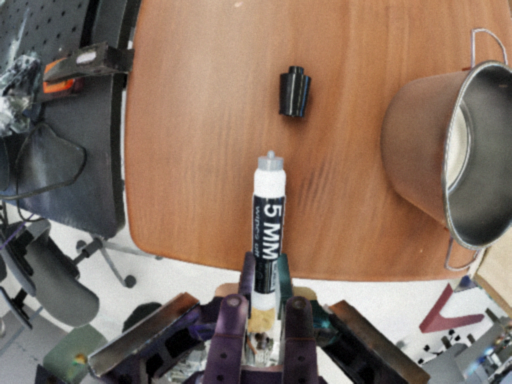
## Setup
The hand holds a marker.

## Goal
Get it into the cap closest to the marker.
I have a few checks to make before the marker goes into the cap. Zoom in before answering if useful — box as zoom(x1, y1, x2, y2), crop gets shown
zoom(210, 90, 370, 250)
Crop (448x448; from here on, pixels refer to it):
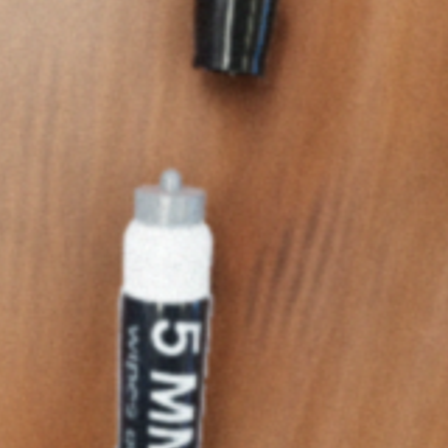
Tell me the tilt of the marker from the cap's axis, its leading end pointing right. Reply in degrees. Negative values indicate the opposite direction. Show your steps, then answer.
Leading end at [171, 169]
50 mm back along its center line: [160, 413]
If it were straight, that would be at [143, 410]
The difference has a component of 17.4 px right
At about 4.82 px/mm, that's 17.4 / 4.82 = 3.6 mm
Its rear end leans asin(3.6 / 50) = 4° that way, so its leading end points left
So: -4
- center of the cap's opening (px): [228, 72]
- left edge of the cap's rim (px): [193, 68]
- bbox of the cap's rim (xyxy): [194, 68, 261, 77]
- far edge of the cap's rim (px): [227, 73]
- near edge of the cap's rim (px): [229, 71]
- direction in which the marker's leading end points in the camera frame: [0.03, -0.95, -0.30]
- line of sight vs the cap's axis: 88°
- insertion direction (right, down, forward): [0.10, -0.94, -0.32]
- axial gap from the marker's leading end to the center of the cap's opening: 19.3 mm
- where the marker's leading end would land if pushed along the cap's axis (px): [182, 64]
